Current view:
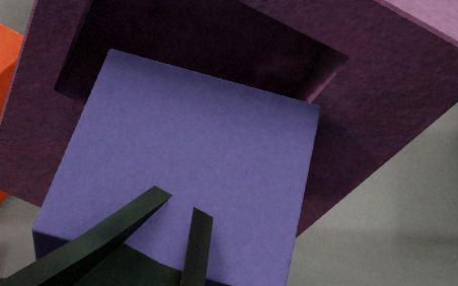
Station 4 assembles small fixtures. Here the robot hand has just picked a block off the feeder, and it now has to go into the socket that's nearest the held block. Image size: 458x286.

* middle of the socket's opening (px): [189, 75]
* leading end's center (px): [201, 141]
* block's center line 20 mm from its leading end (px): [184, 194]
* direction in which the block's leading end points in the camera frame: [0.22, -0.80, 0.56]
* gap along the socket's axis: 1 mm
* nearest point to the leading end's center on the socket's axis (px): [188, 78]
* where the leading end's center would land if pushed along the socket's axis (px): [202, 138]
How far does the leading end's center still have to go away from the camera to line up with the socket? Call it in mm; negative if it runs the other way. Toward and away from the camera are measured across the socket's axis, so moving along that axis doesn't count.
-25
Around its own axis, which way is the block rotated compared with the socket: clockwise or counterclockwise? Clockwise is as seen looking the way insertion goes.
counterclockwise
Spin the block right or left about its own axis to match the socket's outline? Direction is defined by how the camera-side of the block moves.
right
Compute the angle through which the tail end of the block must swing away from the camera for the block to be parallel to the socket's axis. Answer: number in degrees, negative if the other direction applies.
+0.4
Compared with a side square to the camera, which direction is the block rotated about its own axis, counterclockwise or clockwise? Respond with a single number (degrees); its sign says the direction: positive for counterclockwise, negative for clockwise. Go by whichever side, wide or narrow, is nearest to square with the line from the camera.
+2.6
